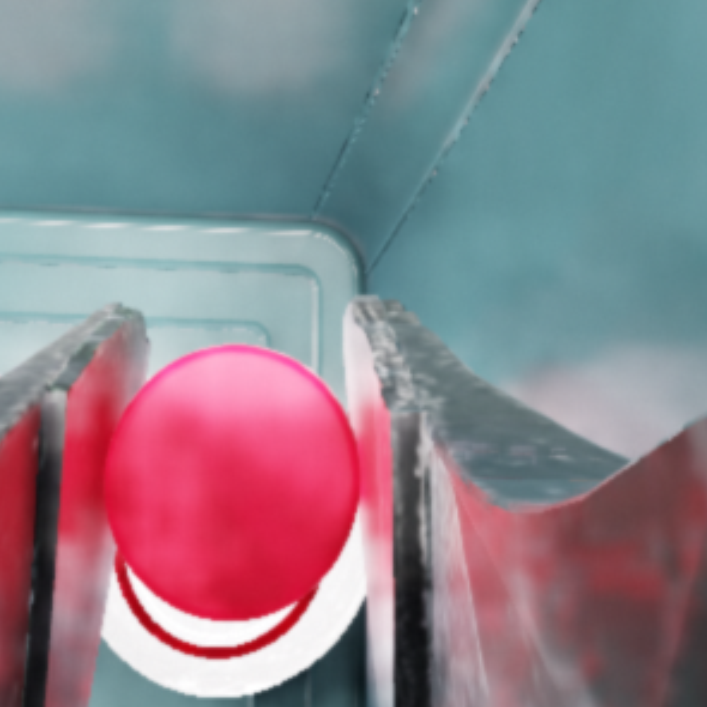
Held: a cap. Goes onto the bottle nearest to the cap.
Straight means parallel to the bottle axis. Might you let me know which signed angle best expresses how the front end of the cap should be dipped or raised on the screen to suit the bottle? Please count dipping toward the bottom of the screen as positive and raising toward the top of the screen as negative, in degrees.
+4.0°

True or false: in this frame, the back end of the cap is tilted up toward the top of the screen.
False

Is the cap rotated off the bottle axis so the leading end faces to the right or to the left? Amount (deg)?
Right, 5.1°

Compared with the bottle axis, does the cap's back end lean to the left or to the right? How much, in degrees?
Left, 5.1°

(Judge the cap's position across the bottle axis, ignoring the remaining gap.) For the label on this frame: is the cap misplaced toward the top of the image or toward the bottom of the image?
Top

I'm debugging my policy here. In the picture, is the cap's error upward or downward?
Upward

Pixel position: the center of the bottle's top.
[220, 540]

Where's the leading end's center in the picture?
[240, 469]

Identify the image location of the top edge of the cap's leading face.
[242, 345]

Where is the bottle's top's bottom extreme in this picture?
[216, 649]

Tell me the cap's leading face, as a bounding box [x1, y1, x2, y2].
[121, 346, 360, 603]

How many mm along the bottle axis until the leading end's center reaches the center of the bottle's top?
Unclear from nearly end-on: probably 0 to 5 mm. A look from the side would help.

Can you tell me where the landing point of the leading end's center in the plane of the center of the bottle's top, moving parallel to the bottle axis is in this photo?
[240, 469]

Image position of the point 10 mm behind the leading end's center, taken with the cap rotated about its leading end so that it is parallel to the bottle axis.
[240, 469]
